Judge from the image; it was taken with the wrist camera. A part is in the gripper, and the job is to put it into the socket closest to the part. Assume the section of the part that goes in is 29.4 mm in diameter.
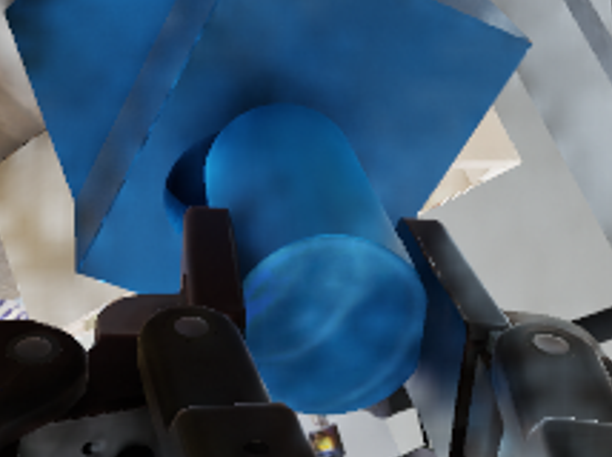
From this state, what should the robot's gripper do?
Tilt the part's back end 9° away from the camera, pivoting on its leading end. Shift the part 9 mm left and 6 mm away from the camera. Then slide it straight in.
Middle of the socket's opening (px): x=238, y=194
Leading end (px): x=279, y=173
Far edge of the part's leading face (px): x=298, y=237
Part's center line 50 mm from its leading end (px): x=318, y=295
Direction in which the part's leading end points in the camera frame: [0.01, -0.32, 0.95]
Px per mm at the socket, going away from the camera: 4.1
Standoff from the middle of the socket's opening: 5 mm
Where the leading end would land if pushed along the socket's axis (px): x=274, y=159
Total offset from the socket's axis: 11 mm
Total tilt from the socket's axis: 9°
